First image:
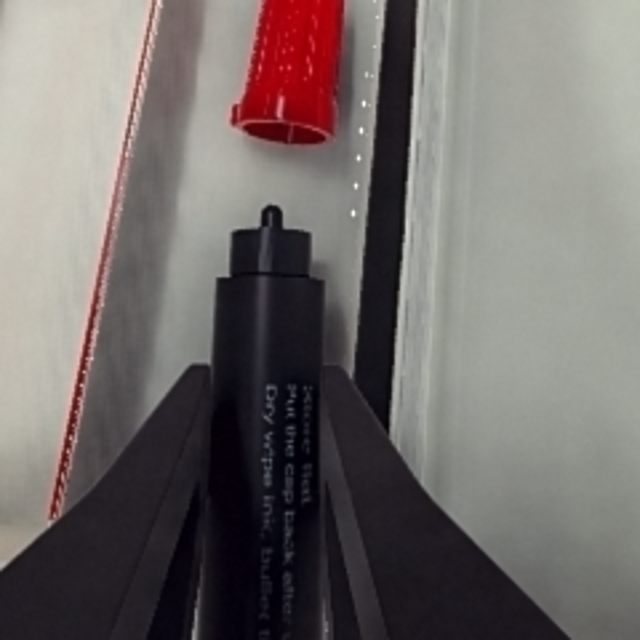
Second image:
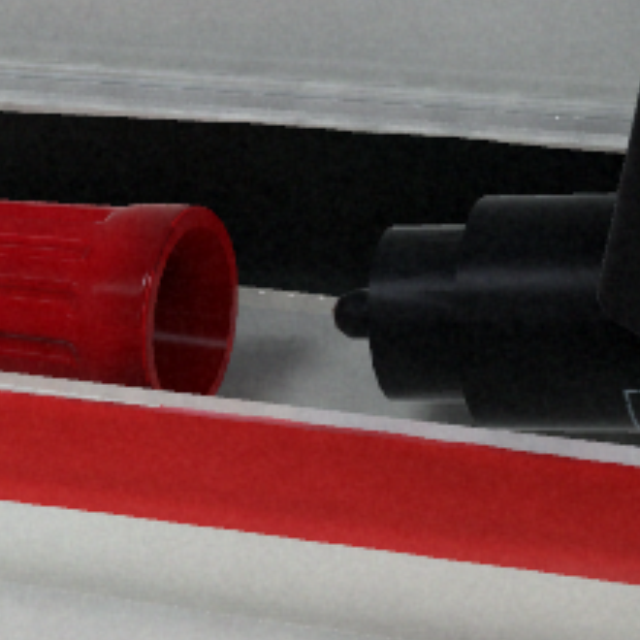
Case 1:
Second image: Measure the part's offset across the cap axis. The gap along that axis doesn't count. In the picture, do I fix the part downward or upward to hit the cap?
Fix it downward in the picture.
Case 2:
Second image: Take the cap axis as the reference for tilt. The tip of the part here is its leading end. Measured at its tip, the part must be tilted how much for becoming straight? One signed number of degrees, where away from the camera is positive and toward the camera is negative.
+3°
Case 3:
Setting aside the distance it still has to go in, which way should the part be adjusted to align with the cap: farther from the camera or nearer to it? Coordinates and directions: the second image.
Farther
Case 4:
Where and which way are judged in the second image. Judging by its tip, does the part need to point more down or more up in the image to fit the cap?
up
